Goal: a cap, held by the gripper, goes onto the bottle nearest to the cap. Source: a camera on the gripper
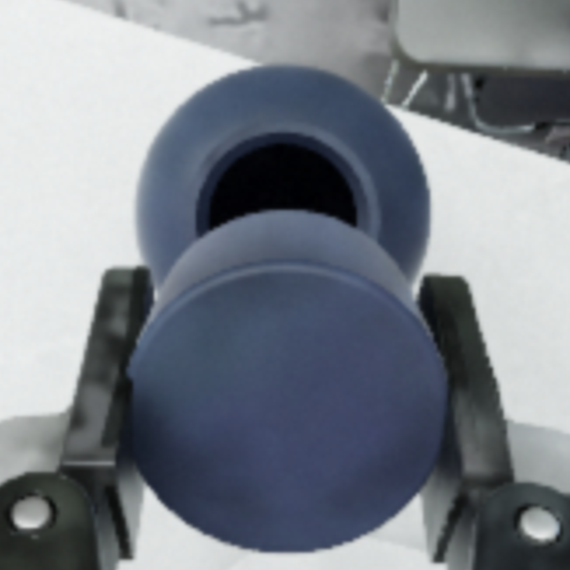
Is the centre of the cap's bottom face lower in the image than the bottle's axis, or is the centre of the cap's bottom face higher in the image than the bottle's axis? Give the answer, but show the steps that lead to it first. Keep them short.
Leading end at (285, 339), bottle at (282, 221)
Gap along the axis ≈ 25.4 mm
Pushed straight on, it lands at (285, 318)
Its miss has a component of 97.1 px down in the image
Scale that way ≈ 5.33 px/mm
Offset = 97.1 / 5.33 = 18.2 mm
Answer: lower

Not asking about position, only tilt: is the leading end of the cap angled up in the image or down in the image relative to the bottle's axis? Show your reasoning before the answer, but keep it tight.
Leading end at (285, 339)
20 mm back along its center line: (286, 393)
If it were straight, that would be at (286, 362)
The difference has a component of 32.4 px down in the image
At about 7.2 px/mm, that's 32.4 / 7.2 = 4.5 mm
Its rear end leans asin(4.5 / 20) = 13° that way, so its leading end points up in the image
Answer: up

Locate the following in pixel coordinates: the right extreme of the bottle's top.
(381, 221)

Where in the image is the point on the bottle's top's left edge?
(183, 221)

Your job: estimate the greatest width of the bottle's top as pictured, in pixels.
200 px

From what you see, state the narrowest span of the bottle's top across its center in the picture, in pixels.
193 px

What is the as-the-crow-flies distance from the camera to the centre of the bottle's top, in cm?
15.5 cm

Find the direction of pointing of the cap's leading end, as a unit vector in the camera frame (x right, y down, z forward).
[-0.01, -0.38, 0.92]

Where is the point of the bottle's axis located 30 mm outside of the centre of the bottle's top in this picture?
(281, 224)

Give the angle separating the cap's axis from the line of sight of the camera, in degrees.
22°

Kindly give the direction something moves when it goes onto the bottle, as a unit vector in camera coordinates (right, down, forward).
[-0.01, -0.16, 0.99]
